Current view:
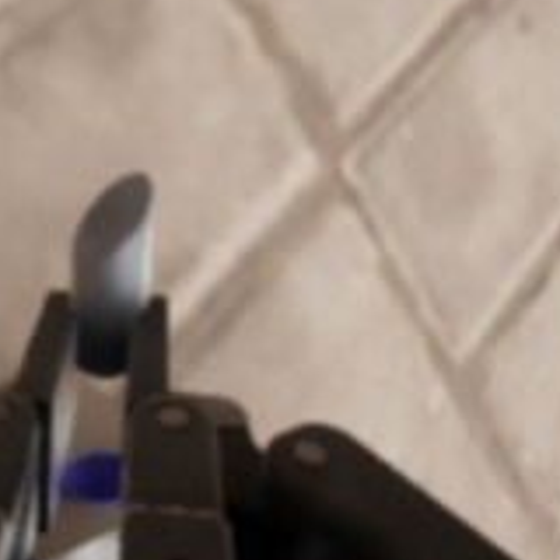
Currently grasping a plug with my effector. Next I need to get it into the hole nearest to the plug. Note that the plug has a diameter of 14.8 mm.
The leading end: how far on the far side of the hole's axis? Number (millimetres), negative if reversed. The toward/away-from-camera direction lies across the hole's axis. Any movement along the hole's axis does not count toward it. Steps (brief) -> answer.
Leading end at (105, 360), hole at (102, 476)
Gap along the axis ≈ 23.1 mm
Pushed straight in, it lands at (99, 481)
Its miss has a component of 5.1 px closer to the camera
Scale that way ≈ 3.15 px/mm
Offset = 5.1 / 3.15 = 1.6 mm
=> -1.6
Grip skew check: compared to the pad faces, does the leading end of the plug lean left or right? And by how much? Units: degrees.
0 degrees
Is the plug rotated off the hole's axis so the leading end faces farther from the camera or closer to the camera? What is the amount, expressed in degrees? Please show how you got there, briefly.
If it were straight, the plug would be seen about 66° from end-on
It's seen about 55° from end-on
Its rear end leans 66 - 55 = 11° closer to the camera, so its leading end points farther from the camera
=> farther, 11 degrees
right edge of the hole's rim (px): (142, 477)
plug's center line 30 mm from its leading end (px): (112, 214)
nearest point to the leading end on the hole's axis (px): (108, 356)
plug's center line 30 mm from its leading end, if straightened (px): (112, 204)
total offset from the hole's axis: 1.7 mm
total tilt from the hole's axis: 10 degrees
